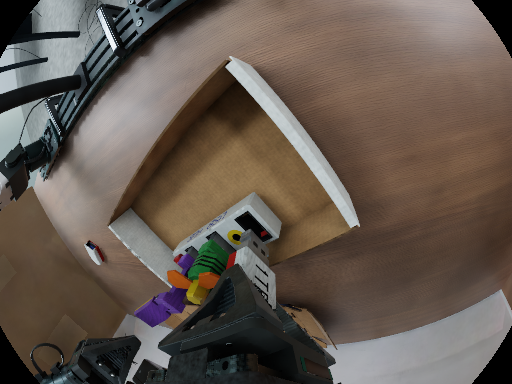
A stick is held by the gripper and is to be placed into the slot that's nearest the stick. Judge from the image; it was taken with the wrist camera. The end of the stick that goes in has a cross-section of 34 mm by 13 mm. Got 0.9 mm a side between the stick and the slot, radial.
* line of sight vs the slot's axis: 42°
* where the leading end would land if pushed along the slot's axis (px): (257, 234)
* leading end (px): (255, 240)

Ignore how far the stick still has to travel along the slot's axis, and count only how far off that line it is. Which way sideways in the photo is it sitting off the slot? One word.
right

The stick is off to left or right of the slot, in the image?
Right
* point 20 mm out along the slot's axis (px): (249, 240)
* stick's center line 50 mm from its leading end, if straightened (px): (242, 276)

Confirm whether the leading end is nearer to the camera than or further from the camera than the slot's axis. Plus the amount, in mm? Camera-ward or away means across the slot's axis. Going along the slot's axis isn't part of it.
further, 7 mm
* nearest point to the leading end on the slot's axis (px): (251, 234)

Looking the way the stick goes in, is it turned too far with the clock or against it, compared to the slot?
With it

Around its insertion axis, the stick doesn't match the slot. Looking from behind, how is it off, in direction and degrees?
Clockwise by 4°
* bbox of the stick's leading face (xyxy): [241, 227, 268, 252]

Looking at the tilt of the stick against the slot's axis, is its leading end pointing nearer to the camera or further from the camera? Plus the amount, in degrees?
further, 8°

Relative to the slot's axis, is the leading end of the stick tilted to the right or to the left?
left

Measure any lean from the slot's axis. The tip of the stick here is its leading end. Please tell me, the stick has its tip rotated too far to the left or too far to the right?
Too far to the left.
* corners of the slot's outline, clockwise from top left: (236, 219), (247, 212), (270, 236), (259, 242)
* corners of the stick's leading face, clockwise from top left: (241, 233), (250, 227), (268, 247), (259, 252)
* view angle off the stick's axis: 38°
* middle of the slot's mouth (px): (253, 228)
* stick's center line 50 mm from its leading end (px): (252, 274)
